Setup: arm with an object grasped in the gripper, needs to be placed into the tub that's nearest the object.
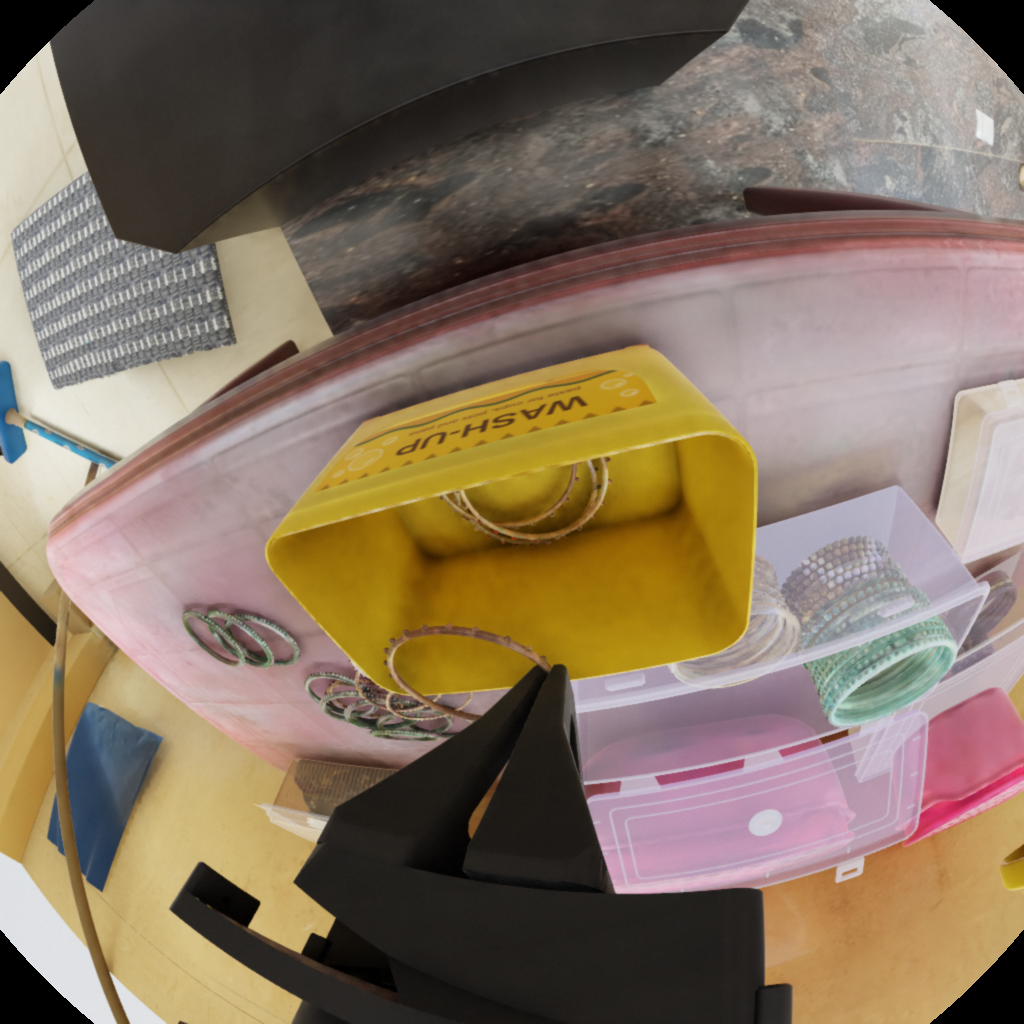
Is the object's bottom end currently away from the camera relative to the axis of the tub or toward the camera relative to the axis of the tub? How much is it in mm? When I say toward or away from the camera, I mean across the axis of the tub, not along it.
away, 32.7 mm

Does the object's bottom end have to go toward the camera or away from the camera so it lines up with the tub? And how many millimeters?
toward, 32.7 mm

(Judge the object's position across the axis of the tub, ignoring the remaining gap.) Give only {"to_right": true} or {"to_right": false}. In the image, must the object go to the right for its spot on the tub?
{"to_right": true}

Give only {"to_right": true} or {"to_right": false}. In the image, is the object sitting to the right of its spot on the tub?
{"to_right": false}

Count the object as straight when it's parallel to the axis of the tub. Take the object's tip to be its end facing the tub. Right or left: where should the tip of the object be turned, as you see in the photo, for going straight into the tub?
left

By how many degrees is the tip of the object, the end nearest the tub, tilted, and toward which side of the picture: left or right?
6° to the right

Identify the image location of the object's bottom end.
(472, 678)

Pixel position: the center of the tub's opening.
(518, 607)

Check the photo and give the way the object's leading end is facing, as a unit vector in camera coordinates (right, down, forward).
[0.15, -0.61, 0.78]

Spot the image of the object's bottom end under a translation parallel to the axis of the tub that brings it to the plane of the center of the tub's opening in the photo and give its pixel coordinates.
(473, 667)

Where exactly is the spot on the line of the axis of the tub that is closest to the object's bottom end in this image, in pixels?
(517, 619)
